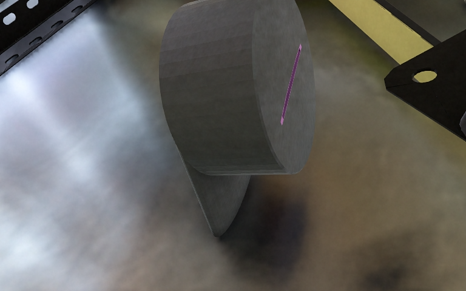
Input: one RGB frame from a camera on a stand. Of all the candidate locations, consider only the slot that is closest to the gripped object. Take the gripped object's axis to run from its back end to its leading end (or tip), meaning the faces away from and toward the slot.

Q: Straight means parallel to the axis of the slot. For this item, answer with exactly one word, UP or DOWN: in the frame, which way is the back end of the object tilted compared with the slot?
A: DOWN
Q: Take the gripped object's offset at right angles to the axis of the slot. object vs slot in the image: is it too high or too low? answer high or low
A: low
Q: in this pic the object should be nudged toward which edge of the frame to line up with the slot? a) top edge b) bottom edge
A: a
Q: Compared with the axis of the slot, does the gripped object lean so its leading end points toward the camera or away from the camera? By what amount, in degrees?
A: away, 11°
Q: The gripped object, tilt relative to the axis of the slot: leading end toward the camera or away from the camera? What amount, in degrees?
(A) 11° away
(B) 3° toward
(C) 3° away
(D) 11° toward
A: A
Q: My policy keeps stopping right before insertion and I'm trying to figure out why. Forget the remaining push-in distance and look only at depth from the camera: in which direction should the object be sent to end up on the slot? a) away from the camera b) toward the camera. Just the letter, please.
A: a
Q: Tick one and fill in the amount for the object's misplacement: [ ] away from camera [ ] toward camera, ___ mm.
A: Toward camera, 2.6 mm
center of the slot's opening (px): (291, 80)
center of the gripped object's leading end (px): (383, 79)
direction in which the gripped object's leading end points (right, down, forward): [-0.80, -0.03, 0.60]
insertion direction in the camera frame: [-0.89, 0.05, 0.45]
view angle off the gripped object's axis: 75°
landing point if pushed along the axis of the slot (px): (290, 90)
